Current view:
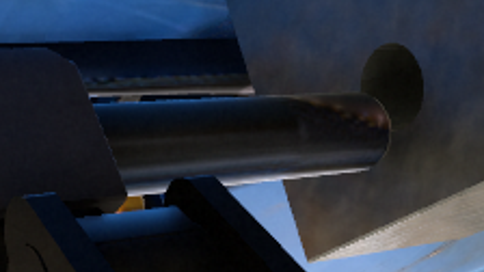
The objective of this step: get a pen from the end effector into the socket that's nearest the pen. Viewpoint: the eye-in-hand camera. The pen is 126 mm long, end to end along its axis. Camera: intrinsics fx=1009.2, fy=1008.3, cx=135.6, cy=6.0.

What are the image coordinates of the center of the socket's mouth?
[390, 86]
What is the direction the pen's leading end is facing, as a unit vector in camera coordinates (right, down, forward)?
[0.84, 0.03, 0.55]
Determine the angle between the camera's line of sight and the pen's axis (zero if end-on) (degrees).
44.0°
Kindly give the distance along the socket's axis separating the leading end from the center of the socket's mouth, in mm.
2.4 mm
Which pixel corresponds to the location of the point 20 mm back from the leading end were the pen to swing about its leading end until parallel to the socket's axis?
[259, 138]
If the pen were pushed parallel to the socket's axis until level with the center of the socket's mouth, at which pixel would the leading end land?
[380, 129]
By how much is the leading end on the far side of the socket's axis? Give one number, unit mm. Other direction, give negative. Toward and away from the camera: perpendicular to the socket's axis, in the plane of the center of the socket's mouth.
2.6
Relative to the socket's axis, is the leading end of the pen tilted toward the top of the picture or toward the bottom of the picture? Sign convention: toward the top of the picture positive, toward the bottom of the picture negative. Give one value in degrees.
-0.5
